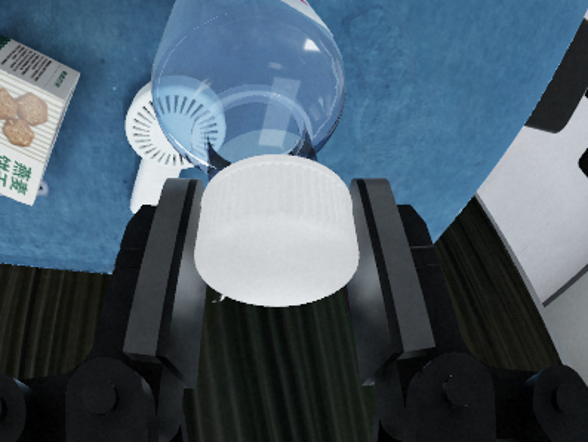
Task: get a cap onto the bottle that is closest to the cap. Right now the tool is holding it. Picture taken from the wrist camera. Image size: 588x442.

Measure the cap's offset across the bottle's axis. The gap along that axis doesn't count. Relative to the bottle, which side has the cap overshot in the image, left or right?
Right

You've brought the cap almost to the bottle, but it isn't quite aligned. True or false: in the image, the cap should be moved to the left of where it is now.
True

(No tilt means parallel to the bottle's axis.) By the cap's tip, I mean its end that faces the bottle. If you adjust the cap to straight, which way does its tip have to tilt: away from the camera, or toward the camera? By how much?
Toward the camera, 2 degrees

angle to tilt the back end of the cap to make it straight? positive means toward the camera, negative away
-2°

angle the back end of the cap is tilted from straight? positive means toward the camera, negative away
+2°

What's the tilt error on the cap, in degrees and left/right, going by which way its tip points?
8° right

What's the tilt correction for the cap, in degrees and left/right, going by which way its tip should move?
8° left

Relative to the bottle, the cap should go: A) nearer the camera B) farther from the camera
A
